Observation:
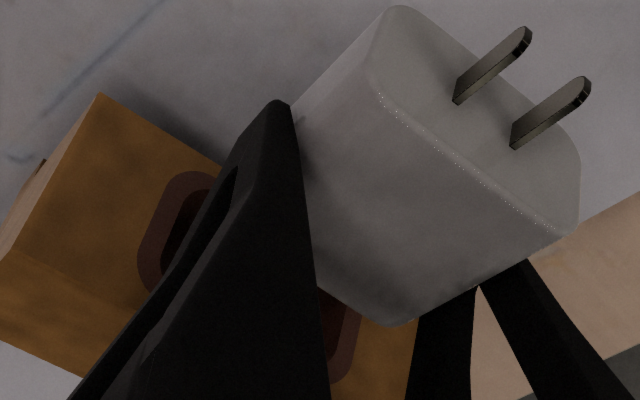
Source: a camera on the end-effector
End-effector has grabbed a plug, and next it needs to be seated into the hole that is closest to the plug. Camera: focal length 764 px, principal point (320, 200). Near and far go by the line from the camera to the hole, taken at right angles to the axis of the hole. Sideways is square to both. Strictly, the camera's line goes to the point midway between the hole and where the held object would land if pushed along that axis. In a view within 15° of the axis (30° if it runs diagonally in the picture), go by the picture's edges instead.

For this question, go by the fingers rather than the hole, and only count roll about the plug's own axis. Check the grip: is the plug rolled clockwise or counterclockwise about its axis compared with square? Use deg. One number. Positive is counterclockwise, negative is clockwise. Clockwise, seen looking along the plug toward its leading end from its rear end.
-13

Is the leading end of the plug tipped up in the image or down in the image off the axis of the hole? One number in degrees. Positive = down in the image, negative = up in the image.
5

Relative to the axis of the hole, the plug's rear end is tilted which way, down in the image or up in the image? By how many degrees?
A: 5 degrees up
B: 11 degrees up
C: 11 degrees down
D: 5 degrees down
A

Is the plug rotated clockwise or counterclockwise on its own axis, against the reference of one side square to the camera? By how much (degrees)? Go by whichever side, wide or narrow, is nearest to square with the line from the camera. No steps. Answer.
Counterclockwise, 25 degrees

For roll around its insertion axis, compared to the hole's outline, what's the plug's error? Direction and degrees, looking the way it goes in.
Clockwise 6°

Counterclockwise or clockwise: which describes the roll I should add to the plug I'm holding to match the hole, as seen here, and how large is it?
Counterclockwise, 6°.

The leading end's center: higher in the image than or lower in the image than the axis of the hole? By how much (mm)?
Higher, 0.5 mm
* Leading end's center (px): (326, 236)
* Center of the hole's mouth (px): (262, 277)
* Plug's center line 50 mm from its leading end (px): (492, 110)
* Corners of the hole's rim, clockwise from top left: (194, 176), (354, 273), (329, 378), (149, 282)
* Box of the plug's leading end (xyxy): [224, 146, 414, 329]
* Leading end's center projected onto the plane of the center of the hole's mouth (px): (261, 275)
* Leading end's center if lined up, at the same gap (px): (327, 239)
